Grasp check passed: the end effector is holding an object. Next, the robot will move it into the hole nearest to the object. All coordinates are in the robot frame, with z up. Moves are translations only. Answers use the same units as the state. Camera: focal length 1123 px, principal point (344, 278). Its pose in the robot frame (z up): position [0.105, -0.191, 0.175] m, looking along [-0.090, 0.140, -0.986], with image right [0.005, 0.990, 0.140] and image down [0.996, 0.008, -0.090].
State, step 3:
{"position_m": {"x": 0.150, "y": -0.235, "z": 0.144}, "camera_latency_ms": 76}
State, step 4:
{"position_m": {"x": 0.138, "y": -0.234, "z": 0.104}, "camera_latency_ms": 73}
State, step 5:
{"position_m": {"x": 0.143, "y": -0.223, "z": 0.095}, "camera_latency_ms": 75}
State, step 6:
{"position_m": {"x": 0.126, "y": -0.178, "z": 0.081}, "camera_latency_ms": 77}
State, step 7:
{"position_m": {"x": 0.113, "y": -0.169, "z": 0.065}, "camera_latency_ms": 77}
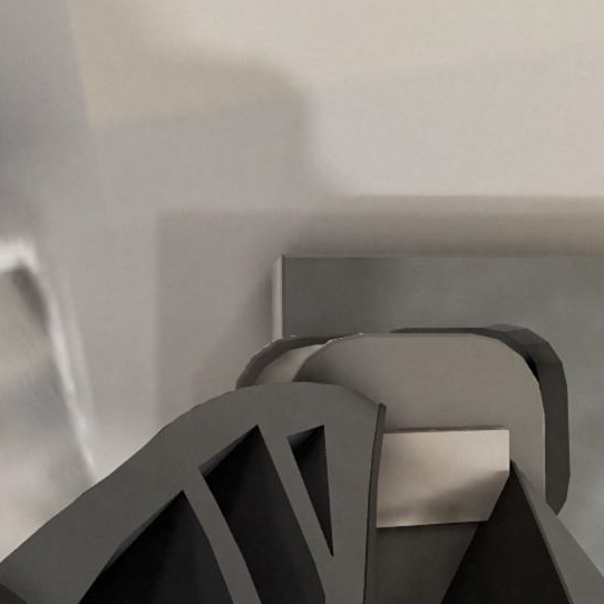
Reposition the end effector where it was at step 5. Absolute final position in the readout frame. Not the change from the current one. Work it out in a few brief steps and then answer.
Now at {"x": 0.113, "y": -0.169, "z": 0.065}
Move by {"x": 0.030, "y": -0.054, "z": 0.030}
x: 0.113 + 0.030 = 0.143
y: -0.169 - 0.054 = -0.223
z: 0.065 + 0.030 = 0.095
Answer: {"x": 0.143, "y": -0.223, "z": 0.095}
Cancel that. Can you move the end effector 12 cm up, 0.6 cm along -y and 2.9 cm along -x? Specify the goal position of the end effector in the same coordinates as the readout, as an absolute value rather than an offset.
{"x": 0.084, "y": -0.175, "z": 0.185}
